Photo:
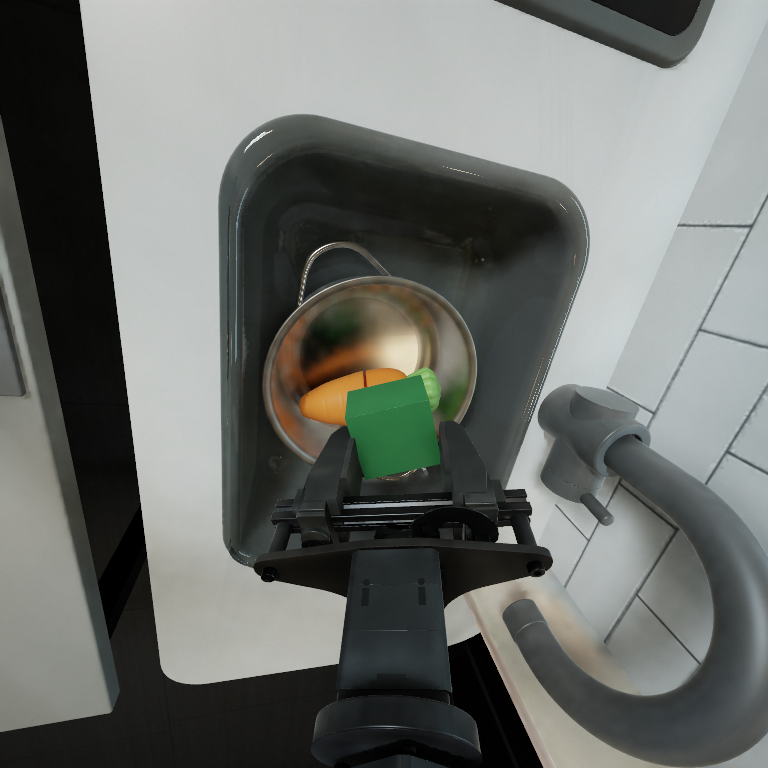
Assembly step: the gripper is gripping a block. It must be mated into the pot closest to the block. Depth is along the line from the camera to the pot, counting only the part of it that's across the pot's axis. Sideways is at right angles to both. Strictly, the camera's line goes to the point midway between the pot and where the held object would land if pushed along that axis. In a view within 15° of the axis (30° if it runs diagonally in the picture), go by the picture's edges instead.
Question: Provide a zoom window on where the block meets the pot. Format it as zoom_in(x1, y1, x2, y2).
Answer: zoom_in(180, 230, 530, 580)
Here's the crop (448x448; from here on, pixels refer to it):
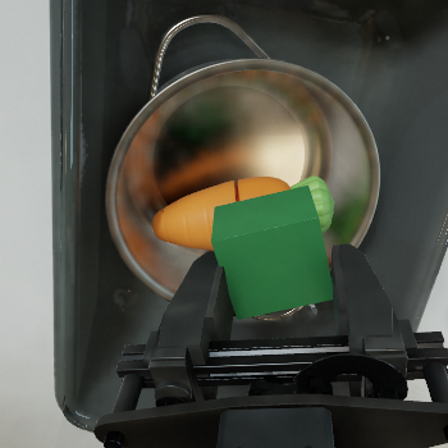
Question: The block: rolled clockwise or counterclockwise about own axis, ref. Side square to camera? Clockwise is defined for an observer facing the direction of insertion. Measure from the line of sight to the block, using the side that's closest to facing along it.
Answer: counterclockwise
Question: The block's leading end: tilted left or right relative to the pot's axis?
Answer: right
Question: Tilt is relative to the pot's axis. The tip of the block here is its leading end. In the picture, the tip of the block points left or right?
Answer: right
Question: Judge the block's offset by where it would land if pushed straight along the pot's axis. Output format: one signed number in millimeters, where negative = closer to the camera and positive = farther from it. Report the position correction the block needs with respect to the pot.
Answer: -8.3
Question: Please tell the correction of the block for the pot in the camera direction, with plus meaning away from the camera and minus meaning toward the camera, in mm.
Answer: -8.3 mm
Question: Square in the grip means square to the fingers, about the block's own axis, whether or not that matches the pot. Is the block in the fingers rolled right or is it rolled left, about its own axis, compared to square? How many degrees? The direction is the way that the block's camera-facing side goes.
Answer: left, 7°
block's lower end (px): [271, 234]
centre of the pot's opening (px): [252, 203]
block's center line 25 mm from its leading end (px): [275, 270]
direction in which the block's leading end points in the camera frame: [-0.05, -0.45, 0.89]
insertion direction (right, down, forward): [-0.23, -0.40, 0.89]
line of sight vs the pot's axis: 28°
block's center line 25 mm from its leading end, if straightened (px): [288, 266]
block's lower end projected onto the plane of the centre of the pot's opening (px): [262, 216]
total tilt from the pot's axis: 11°
